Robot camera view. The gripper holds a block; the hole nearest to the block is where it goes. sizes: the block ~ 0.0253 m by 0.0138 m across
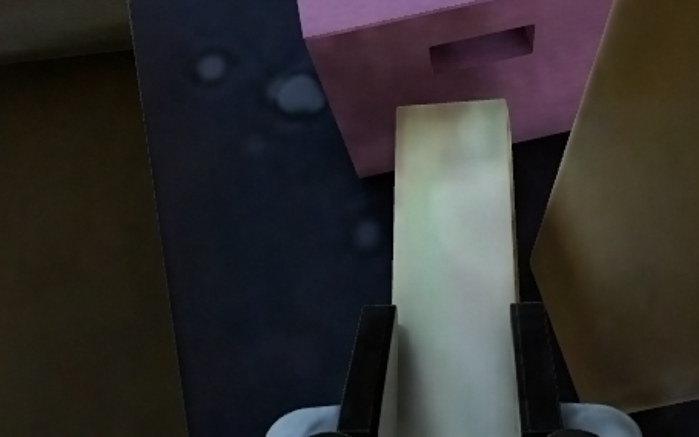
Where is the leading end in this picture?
(454, 114)
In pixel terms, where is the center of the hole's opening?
(482, 50)
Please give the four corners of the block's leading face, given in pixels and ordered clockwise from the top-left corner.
(395, 105), (505, 97), (510, 122), (406, 130)
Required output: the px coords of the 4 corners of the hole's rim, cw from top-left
(428, 46), (535, 23), (532, 53), (432, 75)
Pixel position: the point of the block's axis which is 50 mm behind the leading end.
(458, 335)
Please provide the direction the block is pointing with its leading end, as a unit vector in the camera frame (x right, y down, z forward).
[0.00, -0.88, 0.48]
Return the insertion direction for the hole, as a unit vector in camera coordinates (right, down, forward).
[-0.21, -0.85, 0.48]
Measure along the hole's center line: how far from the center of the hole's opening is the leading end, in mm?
15.1 mm
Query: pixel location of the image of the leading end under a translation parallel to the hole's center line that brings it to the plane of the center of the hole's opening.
(440, 59)
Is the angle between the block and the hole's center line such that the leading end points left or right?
right
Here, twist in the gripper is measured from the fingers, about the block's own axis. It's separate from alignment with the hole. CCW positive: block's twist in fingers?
+6°
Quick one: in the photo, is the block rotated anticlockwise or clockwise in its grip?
It's rotated anticlockwise in its grip.
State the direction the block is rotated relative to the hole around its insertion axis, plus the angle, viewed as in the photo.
counterclockwise, 5°
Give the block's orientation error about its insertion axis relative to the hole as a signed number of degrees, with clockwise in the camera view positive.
-5°
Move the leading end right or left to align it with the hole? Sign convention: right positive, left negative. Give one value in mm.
10.5
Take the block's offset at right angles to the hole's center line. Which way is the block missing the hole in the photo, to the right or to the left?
It's missing it to the left.
